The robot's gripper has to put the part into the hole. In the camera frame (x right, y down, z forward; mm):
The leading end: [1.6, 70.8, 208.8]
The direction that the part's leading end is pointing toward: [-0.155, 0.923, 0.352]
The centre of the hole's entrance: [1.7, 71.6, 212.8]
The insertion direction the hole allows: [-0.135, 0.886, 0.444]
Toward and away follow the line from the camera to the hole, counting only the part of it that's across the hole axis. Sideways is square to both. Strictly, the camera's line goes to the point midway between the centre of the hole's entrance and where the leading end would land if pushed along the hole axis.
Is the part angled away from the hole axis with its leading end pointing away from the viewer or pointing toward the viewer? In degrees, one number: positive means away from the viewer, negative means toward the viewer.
-6

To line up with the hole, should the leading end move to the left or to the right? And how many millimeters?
0 mm

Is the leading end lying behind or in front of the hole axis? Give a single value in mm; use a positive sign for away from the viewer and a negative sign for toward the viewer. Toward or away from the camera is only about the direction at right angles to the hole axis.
-3

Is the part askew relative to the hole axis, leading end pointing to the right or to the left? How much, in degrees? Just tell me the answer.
0°
